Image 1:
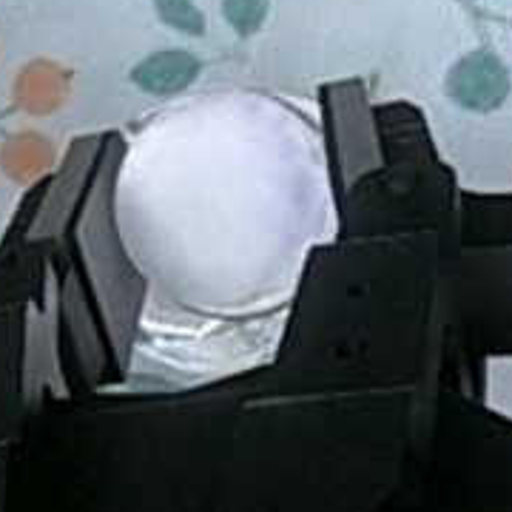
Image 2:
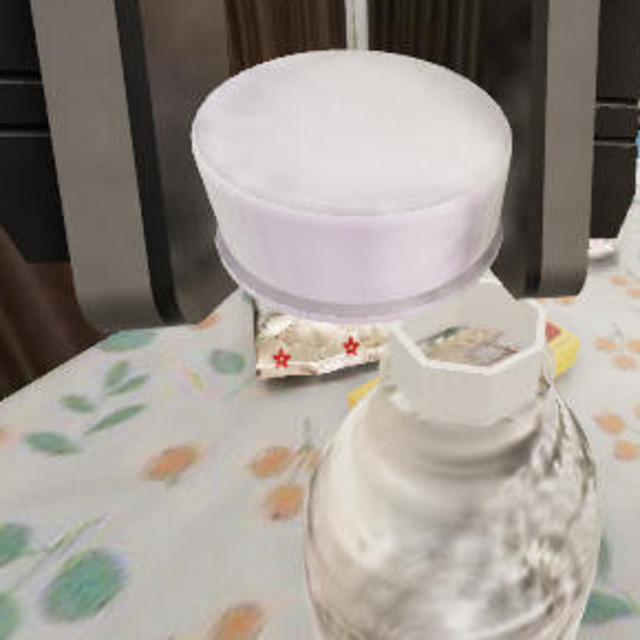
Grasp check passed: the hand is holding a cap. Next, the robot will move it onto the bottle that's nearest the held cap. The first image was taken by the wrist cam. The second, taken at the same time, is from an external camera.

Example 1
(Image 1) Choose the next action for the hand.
Swing the cap's rear end 3 degrees right and 15 degrees down in the image, pivoting on its leading end. Move the cap 12.4 mm left and 11.3 mm down in the image. Then push it straight on.
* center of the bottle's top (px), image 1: [180, 264]
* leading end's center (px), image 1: [238, 213]
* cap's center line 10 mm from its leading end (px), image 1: [226, 202]
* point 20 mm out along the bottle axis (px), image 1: [158, 284]
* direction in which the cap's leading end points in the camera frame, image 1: [0.17, 0.26, 0.95]
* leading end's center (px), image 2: [371, 216]
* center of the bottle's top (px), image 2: [472, 317]
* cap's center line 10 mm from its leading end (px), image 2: [366, 146]
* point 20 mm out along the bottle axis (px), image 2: [479, 207]
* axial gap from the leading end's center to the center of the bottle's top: 23.2 mm
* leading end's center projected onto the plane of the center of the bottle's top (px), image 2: [378, 363]
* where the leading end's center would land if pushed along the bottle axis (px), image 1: [255, 198]
